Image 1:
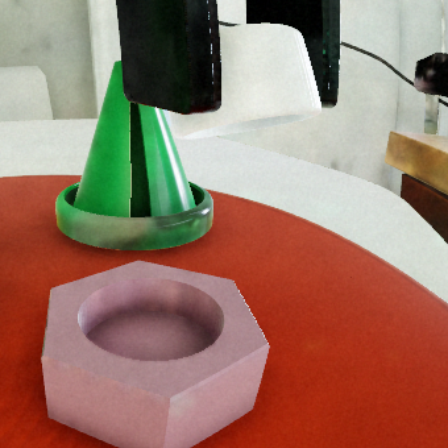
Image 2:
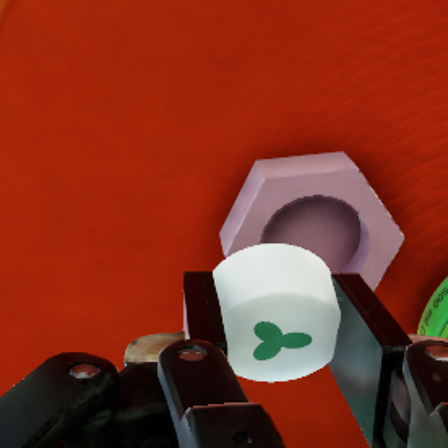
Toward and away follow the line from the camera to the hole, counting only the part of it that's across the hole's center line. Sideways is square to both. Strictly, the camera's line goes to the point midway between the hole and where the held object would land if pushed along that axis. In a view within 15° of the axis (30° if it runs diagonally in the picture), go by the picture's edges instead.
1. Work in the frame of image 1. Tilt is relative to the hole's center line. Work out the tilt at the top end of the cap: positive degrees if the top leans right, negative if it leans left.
-13°
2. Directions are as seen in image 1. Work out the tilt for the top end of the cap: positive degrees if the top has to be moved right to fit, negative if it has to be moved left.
+13°
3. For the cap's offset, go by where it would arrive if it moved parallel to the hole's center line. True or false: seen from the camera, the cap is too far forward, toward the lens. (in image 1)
False
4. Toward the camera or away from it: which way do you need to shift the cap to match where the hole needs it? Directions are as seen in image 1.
Toward
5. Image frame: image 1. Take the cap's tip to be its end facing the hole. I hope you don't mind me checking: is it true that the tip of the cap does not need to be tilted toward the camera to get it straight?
Yes
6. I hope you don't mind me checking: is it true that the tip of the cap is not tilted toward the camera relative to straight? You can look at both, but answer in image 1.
No
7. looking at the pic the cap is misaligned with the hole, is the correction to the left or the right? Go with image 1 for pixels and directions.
to the left
